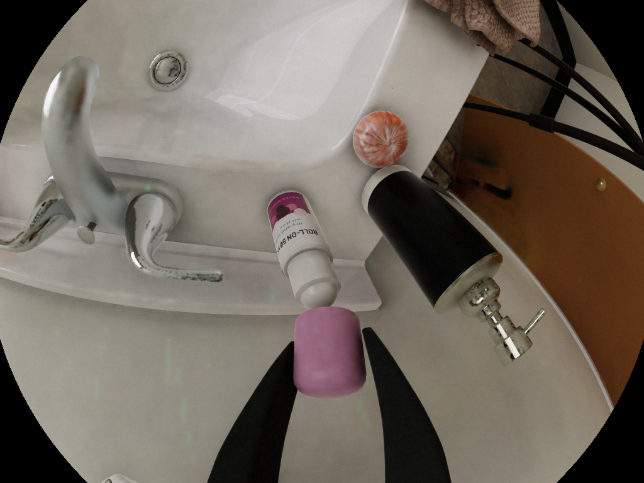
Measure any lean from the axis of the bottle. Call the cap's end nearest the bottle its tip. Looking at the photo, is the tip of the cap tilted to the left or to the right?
To the right.
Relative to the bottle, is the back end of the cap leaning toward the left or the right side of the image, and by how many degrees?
Toward the left side, 15 degrees
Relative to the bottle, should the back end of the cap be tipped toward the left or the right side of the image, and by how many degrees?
Toward the right side, 15 degrees
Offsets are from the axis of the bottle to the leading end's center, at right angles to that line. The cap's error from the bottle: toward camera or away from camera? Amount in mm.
Toward camera, 2.8 mm.
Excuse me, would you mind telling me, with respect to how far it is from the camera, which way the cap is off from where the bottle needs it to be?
Too near the camera
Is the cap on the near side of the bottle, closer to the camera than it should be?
Yes
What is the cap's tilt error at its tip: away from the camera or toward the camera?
The tip is off by 7° away from the camera.
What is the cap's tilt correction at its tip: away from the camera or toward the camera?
The tip needs 7° toward the camera.
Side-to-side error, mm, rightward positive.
-1.7 mm
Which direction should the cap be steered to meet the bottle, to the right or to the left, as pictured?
It should be steered to the right.
